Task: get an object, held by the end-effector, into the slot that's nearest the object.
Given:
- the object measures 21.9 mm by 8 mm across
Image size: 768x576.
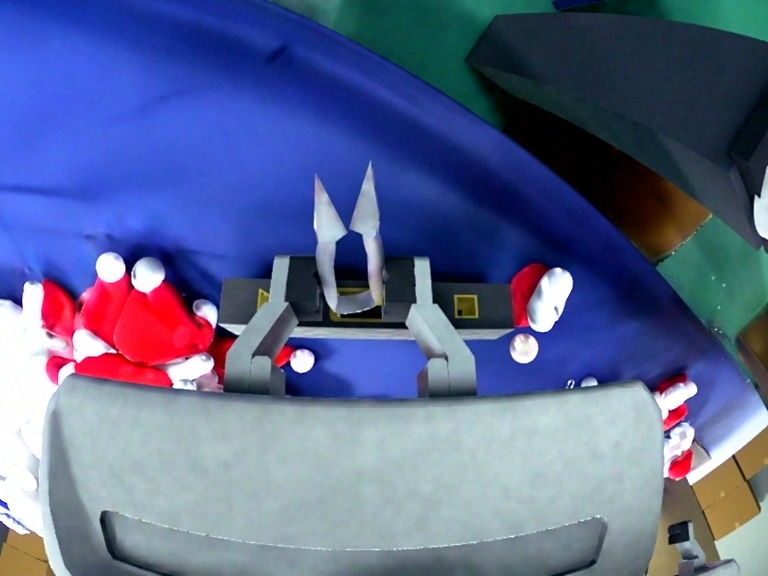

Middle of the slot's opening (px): x=366, y=304
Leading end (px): x=354, y=303
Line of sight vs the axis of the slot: 15°
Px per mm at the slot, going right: 2.2
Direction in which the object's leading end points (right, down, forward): [-0.05, 0.31, 0.95]

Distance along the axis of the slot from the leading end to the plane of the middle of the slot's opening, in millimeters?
Hard to tell from nearly end-on: about 0 to 11 mm. A look from the side would help.
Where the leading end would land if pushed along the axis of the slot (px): x=354, y=305

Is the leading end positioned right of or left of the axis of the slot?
Left

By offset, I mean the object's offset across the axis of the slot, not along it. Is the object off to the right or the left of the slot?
It's off to the left.

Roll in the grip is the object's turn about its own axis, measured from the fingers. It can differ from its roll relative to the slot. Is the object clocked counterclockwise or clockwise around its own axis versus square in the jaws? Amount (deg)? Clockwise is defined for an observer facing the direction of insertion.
Counterclockwise, 11°

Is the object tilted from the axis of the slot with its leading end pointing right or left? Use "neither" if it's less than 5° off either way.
neither

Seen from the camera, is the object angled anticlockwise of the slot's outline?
Yes

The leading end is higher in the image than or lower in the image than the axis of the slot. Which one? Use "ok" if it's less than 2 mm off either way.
ok

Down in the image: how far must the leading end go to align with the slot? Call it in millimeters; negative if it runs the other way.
-0.2
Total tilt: 1°
